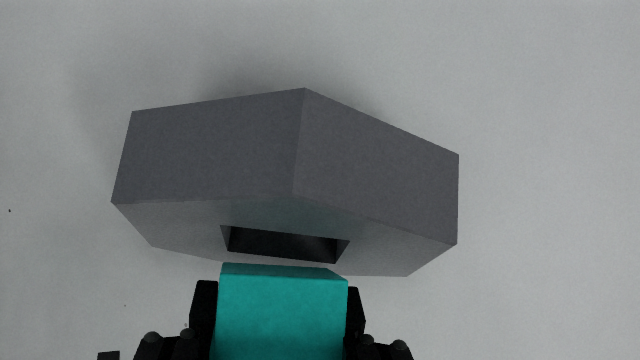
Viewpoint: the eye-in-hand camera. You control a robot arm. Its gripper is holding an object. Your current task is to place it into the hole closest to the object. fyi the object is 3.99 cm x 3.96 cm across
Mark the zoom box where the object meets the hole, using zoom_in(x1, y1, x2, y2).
zoom_in(180, 120, 420, 360)
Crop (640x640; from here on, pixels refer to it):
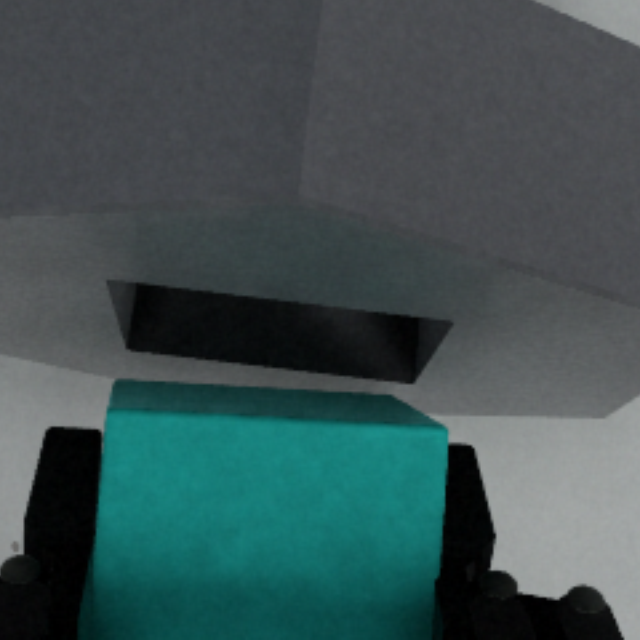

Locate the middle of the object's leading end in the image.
(267, 400)

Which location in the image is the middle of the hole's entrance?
(275, 337)

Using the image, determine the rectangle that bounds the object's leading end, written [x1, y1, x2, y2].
[106, 378, 451, 426]

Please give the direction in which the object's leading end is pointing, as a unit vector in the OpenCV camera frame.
[0.07, -0.99, 0.07]

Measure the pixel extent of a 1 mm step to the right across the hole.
7.7

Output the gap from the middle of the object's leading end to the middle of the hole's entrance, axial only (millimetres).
8.2 mm

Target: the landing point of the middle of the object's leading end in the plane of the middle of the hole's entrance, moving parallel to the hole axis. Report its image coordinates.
(275, 337)

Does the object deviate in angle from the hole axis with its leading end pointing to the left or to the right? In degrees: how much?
Left, 3 degrees

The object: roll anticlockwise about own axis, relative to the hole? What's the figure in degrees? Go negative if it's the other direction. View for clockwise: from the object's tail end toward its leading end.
-5

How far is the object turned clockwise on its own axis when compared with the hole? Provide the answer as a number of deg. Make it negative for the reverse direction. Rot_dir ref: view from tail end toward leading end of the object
5

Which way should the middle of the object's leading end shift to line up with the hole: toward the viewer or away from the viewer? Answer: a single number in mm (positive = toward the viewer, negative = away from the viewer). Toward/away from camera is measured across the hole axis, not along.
0.0

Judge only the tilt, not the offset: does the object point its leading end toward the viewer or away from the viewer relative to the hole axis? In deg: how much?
Toward, 15 degrees

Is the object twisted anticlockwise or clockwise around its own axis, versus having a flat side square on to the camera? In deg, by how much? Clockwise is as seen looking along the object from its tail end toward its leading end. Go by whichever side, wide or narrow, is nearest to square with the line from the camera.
Clockwise, 5 degrees
